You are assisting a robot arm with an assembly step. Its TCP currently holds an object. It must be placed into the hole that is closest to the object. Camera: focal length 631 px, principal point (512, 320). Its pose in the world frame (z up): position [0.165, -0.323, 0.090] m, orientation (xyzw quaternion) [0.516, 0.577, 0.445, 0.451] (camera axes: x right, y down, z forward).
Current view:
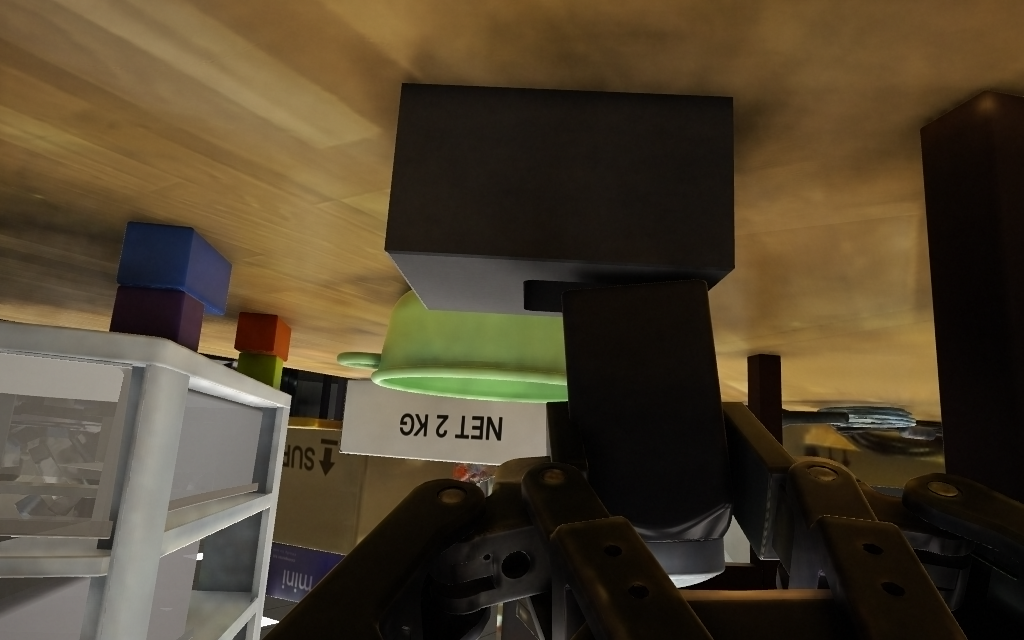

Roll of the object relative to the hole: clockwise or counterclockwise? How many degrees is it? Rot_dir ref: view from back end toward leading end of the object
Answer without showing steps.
counterclockwise, 11 degrees
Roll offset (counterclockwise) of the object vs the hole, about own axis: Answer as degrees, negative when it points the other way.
+11
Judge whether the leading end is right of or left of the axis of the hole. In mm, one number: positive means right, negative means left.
+12.3
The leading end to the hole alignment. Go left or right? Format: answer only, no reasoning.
left
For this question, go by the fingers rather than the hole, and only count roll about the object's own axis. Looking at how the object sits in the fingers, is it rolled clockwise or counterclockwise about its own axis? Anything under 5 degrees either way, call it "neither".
counterclockwise
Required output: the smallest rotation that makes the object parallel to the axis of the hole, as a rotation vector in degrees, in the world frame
[4, 4, 0]
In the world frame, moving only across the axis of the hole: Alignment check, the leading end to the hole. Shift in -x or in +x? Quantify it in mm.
+x, 16.5 mm
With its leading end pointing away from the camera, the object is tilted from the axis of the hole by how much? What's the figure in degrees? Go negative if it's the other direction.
+3
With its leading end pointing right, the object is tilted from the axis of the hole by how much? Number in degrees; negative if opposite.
-5
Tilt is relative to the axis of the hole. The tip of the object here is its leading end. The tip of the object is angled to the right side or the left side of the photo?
It is angled to the left side.
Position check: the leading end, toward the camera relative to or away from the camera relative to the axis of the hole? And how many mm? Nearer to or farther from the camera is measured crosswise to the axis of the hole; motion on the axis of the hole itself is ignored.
toward, 14.3 mm
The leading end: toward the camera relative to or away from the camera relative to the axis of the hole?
toward
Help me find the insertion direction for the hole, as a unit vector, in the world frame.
[0.00, 0.00, -1.00]
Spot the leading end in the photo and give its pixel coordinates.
(633, 303)
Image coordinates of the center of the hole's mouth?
(589, 300)
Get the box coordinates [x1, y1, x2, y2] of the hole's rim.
[523, 279, 671, 317]
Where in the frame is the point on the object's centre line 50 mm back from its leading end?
(647, 496)
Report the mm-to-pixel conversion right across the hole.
3.4
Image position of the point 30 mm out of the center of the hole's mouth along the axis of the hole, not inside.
(586, 401)
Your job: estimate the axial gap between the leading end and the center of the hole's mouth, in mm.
4.2 mm
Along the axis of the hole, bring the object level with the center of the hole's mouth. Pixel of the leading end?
(634, 288)
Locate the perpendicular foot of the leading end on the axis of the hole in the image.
(589, 313)
